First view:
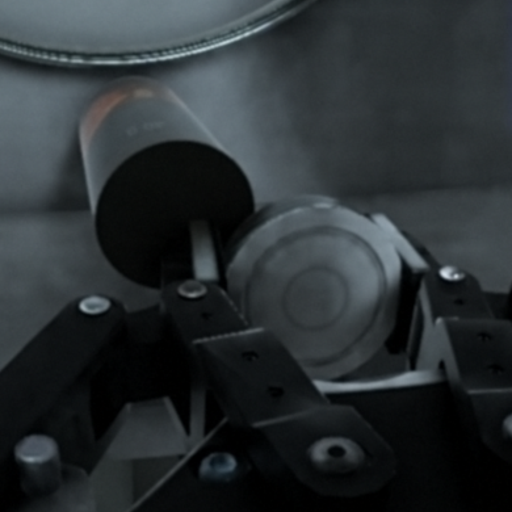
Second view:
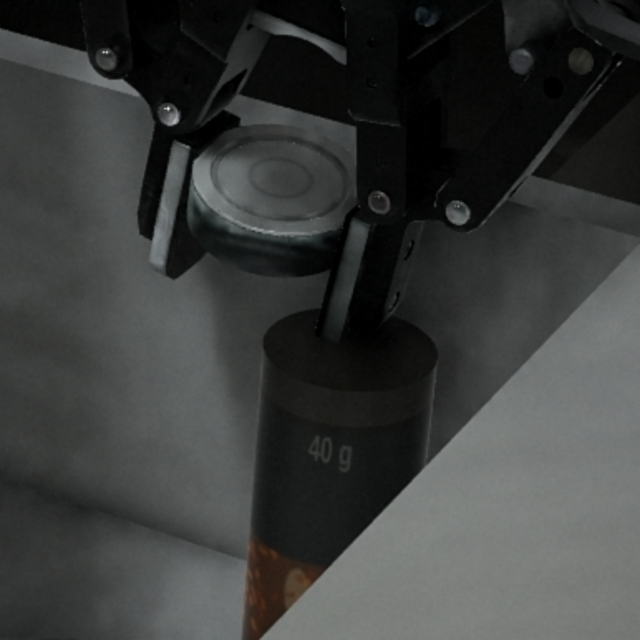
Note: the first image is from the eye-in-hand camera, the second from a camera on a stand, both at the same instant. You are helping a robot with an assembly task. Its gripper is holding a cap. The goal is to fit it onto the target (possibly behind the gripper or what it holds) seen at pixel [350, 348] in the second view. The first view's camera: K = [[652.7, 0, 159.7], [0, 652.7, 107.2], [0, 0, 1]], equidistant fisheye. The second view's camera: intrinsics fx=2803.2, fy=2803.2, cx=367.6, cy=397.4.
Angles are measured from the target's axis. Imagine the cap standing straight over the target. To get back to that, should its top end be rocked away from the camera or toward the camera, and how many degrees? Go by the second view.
Away from the camera, 12.2 degrees.

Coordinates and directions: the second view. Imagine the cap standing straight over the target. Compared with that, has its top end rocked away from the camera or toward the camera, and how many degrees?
Toward the camera, 12.2 degrees.

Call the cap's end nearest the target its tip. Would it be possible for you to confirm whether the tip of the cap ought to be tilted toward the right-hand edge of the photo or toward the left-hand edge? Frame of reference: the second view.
It ought to be tilted toward the right-hand edge.

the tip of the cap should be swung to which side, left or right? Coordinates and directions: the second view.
right

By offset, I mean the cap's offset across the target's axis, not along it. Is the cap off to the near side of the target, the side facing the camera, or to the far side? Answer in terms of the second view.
far

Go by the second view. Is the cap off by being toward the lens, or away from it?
Away from the lens, 18.2 mm.
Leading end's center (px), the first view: (302, 280)
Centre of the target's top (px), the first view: (176, 218)
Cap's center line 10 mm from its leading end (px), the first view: (313, 294)
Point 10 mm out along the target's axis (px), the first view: (184, 235)
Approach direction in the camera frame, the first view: [-0.16, -0.22, 0.96]
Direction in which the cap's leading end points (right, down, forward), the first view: [-0.02, -0.06, 1.00]
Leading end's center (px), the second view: (274, 221)
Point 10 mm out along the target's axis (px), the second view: (353, 309)
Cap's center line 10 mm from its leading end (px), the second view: (279, 187)
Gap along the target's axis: 21.6 mm
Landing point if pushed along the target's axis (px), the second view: (267, 303)
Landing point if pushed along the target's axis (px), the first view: (273, 242)

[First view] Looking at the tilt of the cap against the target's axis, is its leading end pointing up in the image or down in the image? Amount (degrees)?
Down, 9.9°
